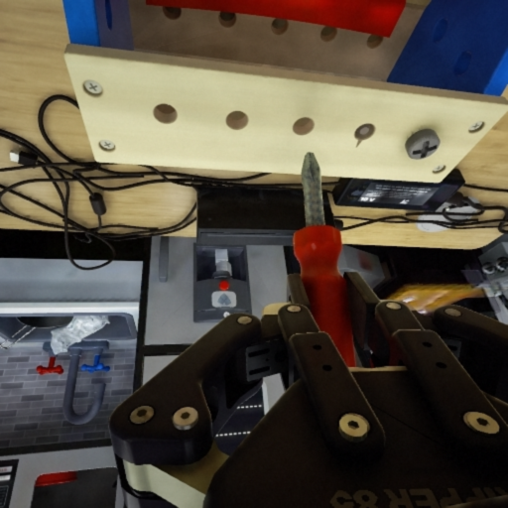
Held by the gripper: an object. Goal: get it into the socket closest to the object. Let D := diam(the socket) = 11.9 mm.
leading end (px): (309, 153)
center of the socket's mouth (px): (303, 126)
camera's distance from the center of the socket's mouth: 21.9 cm
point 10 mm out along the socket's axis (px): (306, 138)
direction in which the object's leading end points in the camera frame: [-0.01, -0.93, 0.37]
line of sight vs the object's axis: 53 deg
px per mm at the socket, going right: 1.7
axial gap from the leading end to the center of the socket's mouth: 19 mm
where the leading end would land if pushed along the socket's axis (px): (304, 131)
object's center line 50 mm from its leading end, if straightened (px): (325, 224)
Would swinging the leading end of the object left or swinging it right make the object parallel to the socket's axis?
left
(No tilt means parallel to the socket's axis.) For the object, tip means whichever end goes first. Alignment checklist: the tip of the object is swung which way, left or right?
right
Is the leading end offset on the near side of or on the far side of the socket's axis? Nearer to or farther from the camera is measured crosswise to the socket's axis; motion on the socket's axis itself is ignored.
far side
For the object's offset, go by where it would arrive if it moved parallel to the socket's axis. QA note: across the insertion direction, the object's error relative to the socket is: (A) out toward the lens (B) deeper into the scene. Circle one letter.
B
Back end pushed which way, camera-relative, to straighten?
Toward the camera.
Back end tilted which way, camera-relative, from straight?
Away from the camera.
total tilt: 9 deg
